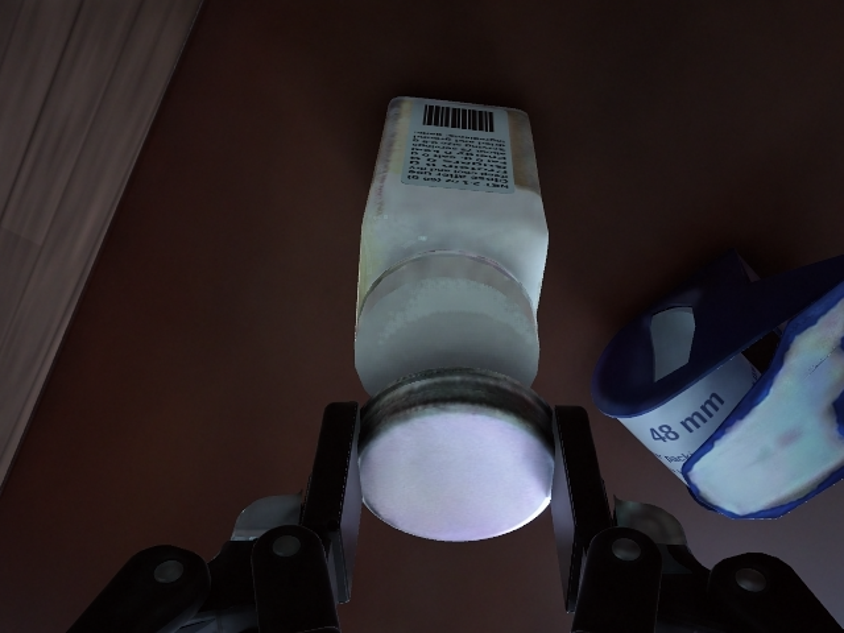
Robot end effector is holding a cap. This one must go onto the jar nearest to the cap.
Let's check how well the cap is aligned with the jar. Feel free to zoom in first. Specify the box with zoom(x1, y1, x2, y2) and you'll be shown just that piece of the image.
zoom(220, 183, 670, 633)
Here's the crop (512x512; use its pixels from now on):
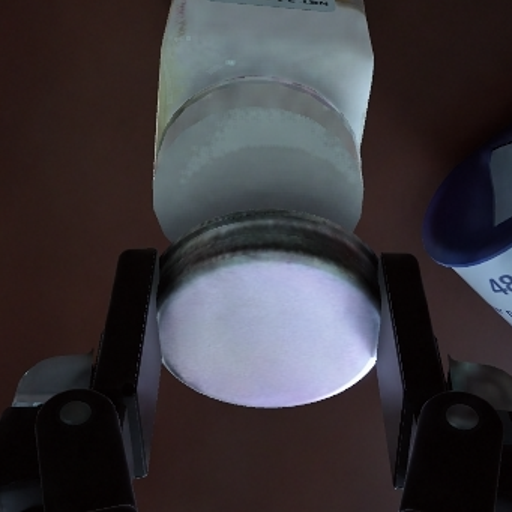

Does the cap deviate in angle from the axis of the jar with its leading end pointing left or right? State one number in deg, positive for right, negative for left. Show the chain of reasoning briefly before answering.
Leading end at (268, 293)
10 mm back along its center line: (268, 334)
If it were straight, that would be at (268, 329)
The difference has a component of 0.2 px right
At about 5.55 px/mm, that's 0.2 / 5.55 = 0.0 mm
Its rear end leans asin(0.0 / 10) = 0° that way
Answer: 0

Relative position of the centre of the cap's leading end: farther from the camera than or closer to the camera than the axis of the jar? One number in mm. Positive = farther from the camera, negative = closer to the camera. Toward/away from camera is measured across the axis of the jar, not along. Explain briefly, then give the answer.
Leading end at (268, 293), jar at (257, 199)
Gap along the axis ≈ 4.7 mm
Pushed straight on, it lands at (268, 278)
Its miss has a component of 78.9 px farther from the camera
Scale that way ≈ 4.32 px/mm
Offset = 78.9 / 4.32 = 18.3 mm
Answer: 18.3

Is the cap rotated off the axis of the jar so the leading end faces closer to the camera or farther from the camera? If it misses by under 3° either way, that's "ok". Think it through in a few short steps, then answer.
Leading end at (268, 293)
10 mm back along its center line: (268, 334)
If it were straight, that would be at (268, 329)
The difference has a component of 6.1 px farther from the camera
At about 4.23 px/mm, that's 6.1 / 4.23 = 1.4 mm
Its rear end leans asin(1.4 / 10) = 8° that way, so its leading end points closer to the camera
Answer: closer
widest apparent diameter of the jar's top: 212 px
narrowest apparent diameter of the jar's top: 174 px
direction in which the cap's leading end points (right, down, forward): [0.03, -0.64, 0.77]
